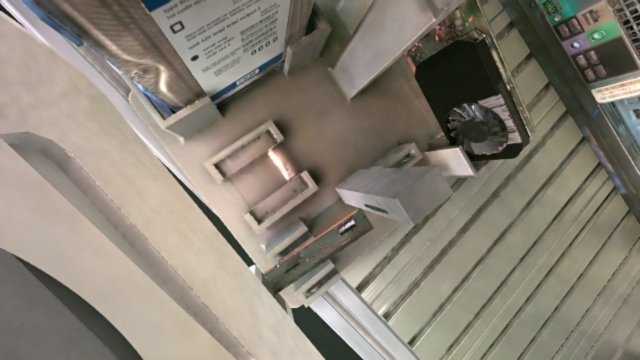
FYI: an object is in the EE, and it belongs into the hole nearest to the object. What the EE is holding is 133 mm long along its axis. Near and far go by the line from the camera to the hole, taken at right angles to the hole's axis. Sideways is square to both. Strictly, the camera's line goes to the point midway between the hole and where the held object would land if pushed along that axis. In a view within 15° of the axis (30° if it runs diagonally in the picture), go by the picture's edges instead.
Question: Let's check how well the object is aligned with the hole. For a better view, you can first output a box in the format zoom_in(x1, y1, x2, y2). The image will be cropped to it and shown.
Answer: zoom_in(210, 140, 430, 360)
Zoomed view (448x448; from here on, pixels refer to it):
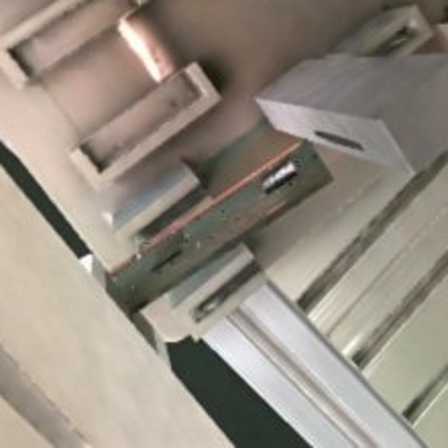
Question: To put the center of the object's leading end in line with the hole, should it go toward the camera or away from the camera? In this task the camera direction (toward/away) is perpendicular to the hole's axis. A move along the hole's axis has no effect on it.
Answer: away
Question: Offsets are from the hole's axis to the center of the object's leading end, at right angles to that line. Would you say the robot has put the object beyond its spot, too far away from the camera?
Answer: No
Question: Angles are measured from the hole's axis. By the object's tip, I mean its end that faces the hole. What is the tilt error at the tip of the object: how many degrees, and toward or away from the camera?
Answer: 14° toward the camera
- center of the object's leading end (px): (318, 155)
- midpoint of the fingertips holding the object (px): (100, 312)
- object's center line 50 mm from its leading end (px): (162, 261)
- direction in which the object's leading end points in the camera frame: [0.82, -0.57, -0.07]
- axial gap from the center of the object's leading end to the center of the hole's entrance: 12.0 mm
